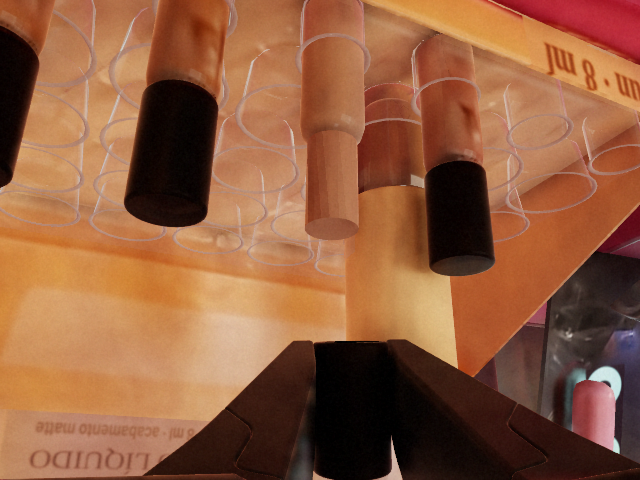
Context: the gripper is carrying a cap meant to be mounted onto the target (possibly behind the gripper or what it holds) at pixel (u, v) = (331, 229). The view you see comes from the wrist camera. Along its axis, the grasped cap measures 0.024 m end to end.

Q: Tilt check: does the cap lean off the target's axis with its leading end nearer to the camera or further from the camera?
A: Nearer
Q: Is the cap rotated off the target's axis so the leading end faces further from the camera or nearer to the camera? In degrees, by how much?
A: Nearer, 15°
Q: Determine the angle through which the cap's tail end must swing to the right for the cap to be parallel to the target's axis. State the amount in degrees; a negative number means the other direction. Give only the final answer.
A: -1
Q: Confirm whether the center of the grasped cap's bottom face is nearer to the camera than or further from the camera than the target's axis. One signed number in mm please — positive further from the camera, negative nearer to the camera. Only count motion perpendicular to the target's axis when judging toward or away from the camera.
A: 4.3
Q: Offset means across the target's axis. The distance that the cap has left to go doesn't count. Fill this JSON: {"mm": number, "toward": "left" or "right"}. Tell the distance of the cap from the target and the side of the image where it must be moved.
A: {"mm": 3.6, "toward": "left"}
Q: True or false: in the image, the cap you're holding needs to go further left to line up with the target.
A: True
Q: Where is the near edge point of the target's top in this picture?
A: (331, 217)
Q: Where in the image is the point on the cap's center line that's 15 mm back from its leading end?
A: (352, 422)
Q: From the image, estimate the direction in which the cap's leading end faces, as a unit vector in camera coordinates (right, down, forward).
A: [-0.01, -0.99, 0.16]
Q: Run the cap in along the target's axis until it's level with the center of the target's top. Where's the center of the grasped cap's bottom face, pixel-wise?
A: (349, 237)
